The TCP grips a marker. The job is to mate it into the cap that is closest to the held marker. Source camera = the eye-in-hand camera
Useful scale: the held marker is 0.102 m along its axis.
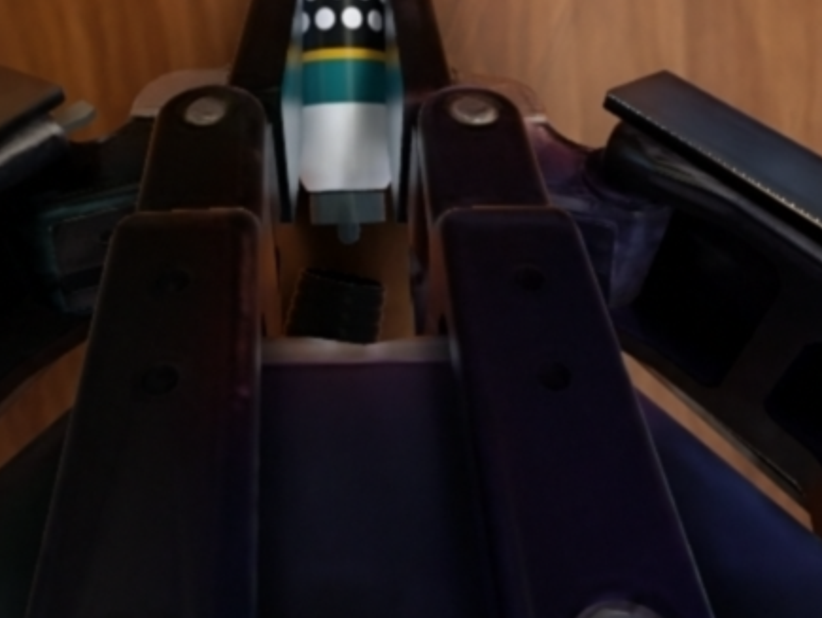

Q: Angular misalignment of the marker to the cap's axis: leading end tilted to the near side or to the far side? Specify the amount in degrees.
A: Near side, 1°
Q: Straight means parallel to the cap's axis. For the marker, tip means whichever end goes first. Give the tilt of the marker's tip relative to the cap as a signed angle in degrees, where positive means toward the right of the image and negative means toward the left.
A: +14°
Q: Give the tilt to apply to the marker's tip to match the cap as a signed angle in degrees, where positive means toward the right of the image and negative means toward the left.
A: -14°
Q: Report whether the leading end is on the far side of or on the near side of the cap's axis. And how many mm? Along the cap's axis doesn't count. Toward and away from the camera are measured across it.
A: Can't tell exactly from this view: somewhere between 5.0 mm to the near side and 7.0 mm to the far side. I'd look again from closer, or from another side.
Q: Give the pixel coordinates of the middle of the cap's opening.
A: [343, 277]
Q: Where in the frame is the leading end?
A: [349, 243]
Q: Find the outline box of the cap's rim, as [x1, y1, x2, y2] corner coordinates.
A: [303, 268, 383, 287]
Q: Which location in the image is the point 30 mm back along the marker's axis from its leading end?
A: [341, 67]
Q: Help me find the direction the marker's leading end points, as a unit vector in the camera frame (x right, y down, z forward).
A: [0.04, 1.00, 0.07]
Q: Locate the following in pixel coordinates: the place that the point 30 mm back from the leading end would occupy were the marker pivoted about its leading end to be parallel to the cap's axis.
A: [384, 71]
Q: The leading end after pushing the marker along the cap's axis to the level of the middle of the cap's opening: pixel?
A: [342, 277]
